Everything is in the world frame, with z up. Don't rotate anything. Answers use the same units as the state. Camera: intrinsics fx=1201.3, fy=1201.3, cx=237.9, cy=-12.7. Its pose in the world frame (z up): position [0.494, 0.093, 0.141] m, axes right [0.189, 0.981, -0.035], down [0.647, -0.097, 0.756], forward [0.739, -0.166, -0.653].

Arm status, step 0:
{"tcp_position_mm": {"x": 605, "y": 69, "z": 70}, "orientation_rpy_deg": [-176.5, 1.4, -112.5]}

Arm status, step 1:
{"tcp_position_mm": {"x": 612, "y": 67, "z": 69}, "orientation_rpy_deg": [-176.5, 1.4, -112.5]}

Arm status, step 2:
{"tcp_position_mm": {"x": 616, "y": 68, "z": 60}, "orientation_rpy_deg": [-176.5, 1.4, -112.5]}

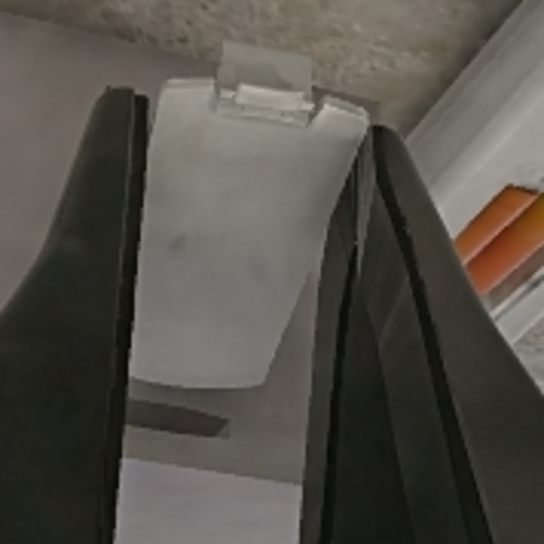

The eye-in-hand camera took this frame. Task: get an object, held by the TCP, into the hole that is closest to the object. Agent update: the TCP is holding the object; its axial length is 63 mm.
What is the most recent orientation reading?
[-176.5, 1.4, -112.5]

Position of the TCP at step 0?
{"x": 605, "y": 69, "z": 70}

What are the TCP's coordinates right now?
{"x": 616, "y": 68, "z": 60}

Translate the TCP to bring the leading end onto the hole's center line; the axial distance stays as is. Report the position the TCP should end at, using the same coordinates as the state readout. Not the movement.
{"x": 616, "y": 67, "z": 61}
